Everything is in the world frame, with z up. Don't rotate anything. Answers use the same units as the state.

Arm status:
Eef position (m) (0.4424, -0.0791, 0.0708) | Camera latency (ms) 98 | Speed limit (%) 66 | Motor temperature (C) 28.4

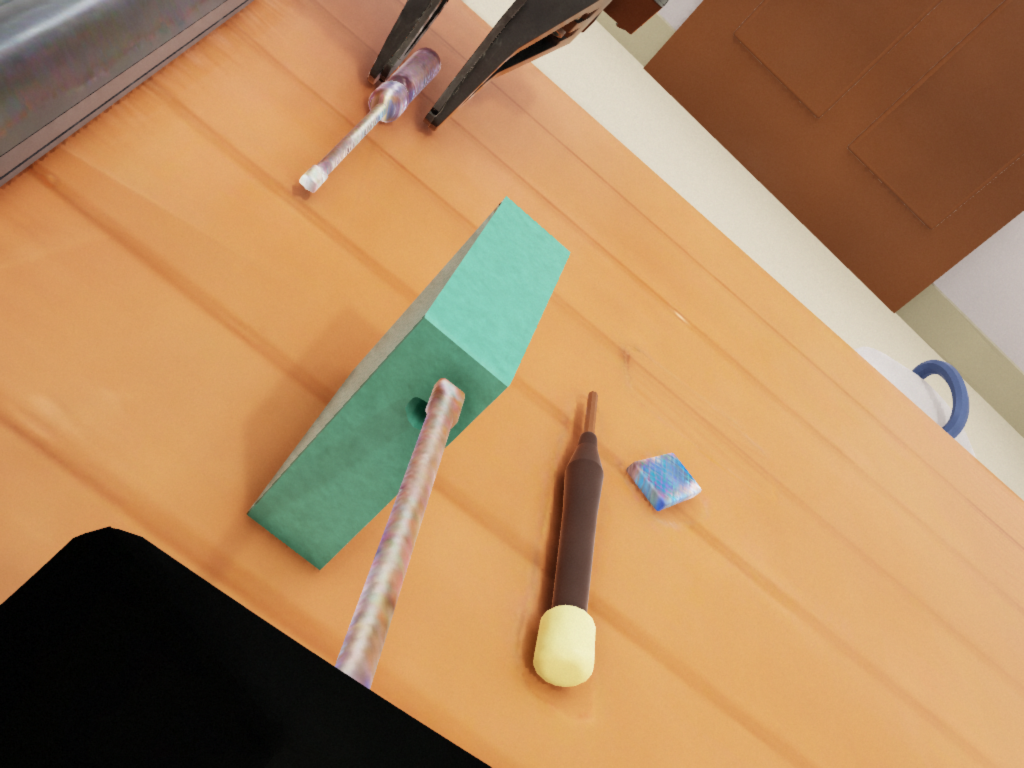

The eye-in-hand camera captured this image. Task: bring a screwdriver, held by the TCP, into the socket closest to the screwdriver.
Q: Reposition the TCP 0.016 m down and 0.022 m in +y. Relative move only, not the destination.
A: (0.0000, 0.0220, -0.0160)
